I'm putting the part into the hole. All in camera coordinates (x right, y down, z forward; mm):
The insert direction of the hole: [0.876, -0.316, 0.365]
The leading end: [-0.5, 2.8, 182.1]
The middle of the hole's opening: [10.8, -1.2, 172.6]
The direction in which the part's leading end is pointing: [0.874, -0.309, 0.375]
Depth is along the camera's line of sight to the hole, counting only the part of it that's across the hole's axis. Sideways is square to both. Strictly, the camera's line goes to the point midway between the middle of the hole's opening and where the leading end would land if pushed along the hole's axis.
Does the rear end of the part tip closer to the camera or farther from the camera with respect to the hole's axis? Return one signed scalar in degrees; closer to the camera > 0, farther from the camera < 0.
1
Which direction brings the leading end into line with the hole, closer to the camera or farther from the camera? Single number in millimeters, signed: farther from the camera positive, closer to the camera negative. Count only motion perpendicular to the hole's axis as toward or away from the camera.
-13.2
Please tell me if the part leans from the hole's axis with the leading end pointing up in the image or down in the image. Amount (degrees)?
0 deg
